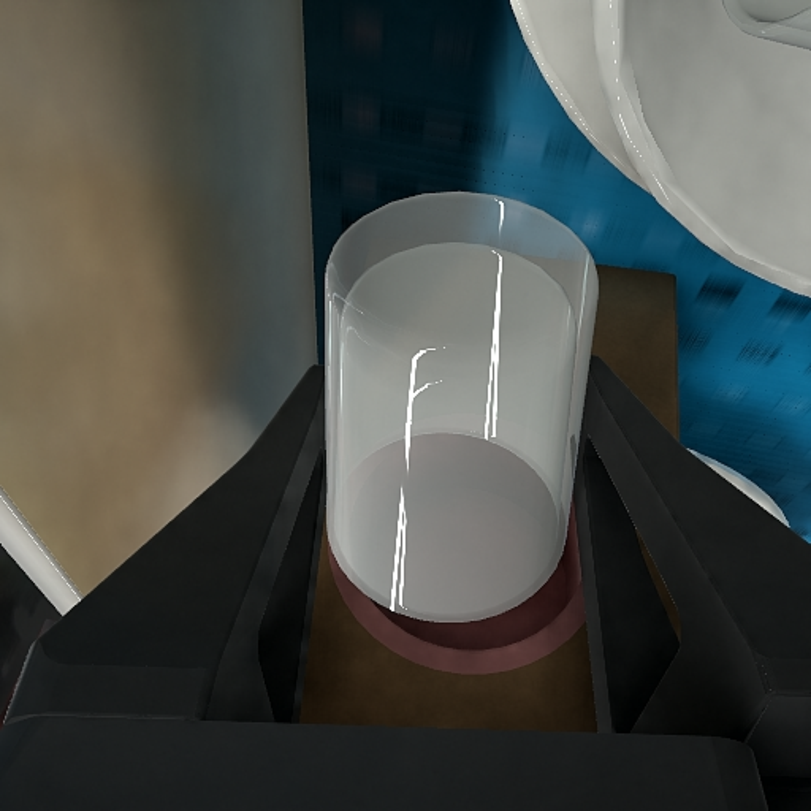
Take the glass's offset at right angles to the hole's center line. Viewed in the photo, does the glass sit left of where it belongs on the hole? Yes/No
Yes

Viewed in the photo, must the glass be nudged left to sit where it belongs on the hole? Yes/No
No

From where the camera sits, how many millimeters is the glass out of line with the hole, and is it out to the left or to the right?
5 mm, to the left

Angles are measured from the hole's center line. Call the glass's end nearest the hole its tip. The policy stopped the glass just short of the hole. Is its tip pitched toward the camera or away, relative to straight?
Its tip is pitched toward the camera.

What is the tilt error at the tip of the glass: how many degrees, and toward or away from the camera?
11° toward the camera
